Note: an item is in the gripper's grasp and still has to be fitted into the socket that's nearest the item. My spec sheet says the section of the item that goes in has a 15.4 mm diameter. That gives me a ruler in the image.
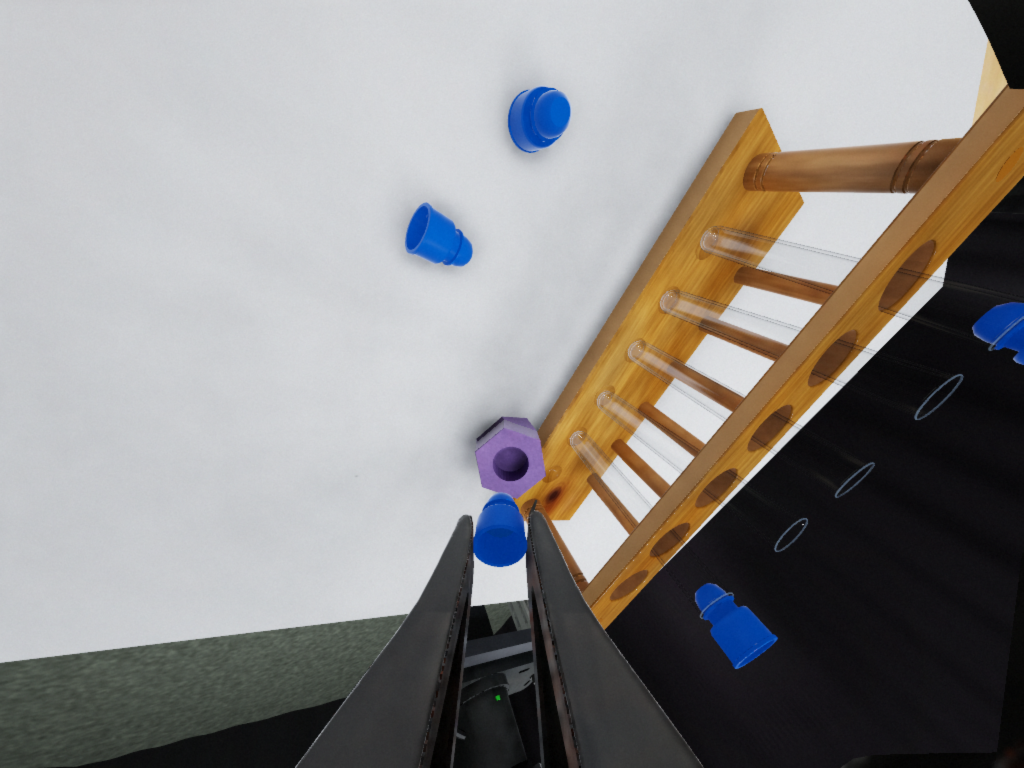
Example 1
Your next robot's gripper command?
Swing the item's tail end 12 degrees closer to the camera, pivoting on its leading end. Move the item 4.4 mm right and 3.0 mm farther from the camera. Then slide it straight in.
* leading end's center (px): (501, 500)
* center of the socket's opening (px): (510, 464)
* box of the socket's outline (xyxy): [492, 446, 528, 481]
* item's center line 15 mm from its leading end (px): (500, 533)
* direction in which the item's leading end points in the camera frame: [-0.02, -0.33, 0.94]
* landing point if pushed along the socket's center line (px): (501, 458)
